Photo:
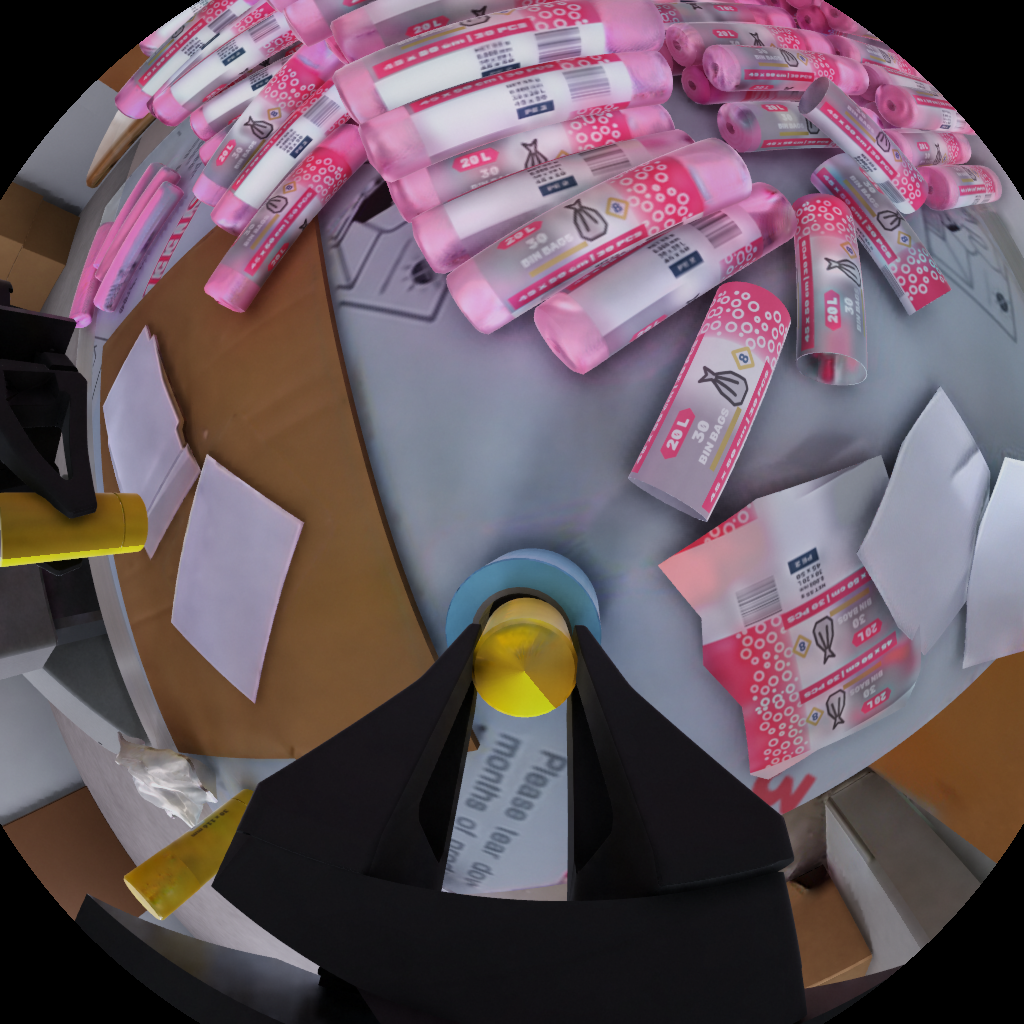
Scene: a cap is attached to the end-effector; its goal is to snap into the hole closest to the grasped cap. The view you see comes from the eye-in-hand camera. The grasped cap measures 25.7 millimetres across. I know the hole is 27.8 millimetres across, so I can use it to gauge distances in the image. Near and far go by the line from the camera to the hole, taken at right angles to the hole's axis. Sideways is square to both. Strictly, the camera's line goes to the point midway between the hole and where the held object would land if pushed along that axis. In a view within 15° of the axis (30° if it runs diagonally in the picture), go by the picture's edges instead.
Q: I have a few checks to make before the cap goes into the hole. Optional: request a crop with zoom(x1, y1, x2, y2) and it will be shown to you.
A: zoom(430, 530, 630, 730)
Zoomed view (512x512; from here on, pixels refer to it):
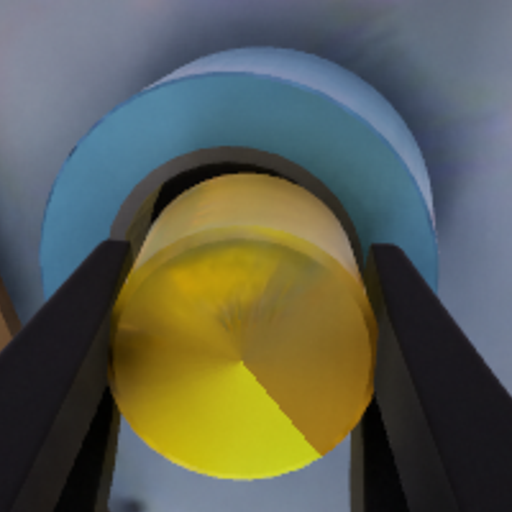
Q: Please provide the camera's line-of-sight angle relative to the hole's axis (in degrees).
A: 20
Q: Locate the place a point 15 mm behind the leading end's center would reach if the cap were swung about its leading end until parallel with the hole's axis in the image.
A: (226, 322)
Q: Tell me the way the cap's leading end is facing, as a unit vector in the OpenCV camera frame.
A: [0.05, 0.04, 1.00]
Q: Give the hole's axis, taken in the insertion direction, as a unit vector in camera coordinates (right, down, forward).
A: [0.18, -0.01, 0.98]
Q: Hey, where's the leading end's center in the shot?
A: (246, 278)
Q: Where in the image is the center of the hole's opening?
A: (232, 273)
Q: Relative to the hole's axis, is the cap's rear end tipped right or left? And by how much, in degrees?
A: 5° right
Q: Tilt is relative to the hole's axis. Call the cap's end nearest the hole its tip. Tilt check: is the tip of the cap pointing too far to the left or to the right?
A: left
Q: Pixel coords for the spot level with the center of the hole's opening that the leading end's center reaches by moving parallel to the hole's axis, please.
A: (249, 273)
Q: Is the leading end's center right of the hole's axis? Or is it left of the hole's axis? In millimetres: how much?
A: 1.8 mm right
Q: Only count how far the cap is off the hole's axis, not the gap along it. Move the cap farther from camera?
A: Yes
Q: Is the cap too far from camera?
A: No
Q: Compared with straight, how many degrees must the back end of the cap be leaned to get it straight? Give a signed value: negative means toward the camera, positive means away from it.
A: +6°
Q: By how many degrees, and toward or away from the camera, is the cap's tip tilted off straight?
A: 6 degrees, away from the camera.
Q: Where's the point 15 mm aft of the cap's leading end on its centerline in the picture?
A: (244, 316)
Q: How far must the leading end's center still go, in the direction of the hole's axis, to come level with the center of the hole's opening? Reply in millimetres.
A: 2.2 mm
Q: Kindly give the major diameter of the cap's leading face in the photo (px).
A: 216
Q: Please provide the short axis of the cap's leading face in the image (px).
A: 204
